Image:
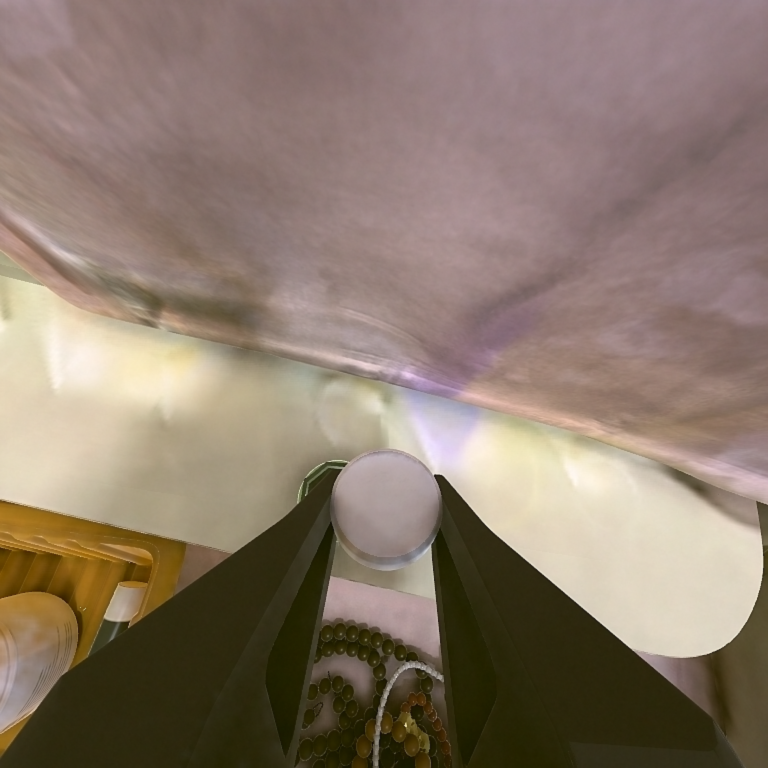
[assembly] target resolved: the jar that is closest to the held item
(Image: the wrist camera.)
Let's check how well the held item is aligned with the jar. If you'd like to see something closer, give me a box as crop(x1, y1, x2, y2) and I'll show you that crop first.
crop(240, 390, 490, 640)
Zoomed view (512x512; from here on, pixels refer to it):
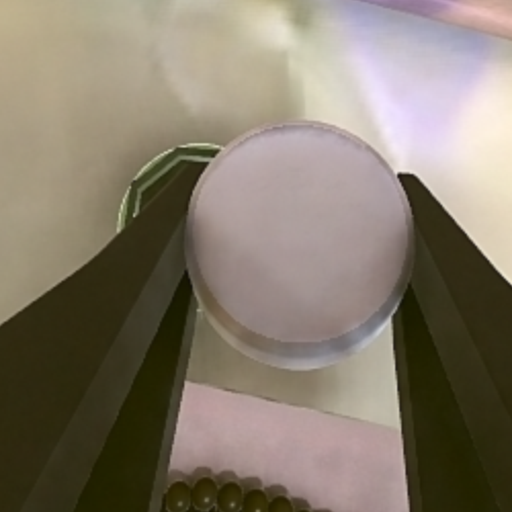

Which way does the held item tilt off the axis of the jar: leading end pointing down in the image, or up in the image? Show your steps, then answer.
Leading end at [297, 244]
10 mm back along its center line: [300, 220]
If it were straight, that would be at [307, 243]
The difference has a component of 22.8 px up in the image
At about 8.02 px/mm, that's 22.8 / 8.02 = 2.8 mm
Its back end leans asin(2.8 / 10) = 16° that way, so its leading end points down in the image
So: Down

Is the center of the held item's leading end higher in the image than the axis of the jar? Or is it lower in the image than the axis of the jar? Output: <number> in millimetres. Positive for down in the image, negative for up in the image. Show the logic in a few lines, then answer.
Leading end at [297, 244], jar at [197, 221]
Gap along the axis ≈ 21.0 mm
Pushed straight on, it lands at [282, 247]
Its miss has a component of 26.3 px down in the image
Scale that way ≈ 6.11 px/mm
Offset = 26.3 / 6.11 = 4.3 mm
So: 4.3

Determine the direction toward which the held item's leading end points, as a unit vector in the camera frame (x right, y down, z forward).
[-0.03, 0.63, 0.78]

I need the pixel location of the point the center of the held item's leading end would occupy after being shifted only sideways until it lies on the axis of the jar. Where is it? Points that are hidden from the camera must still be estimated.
[196, 212]
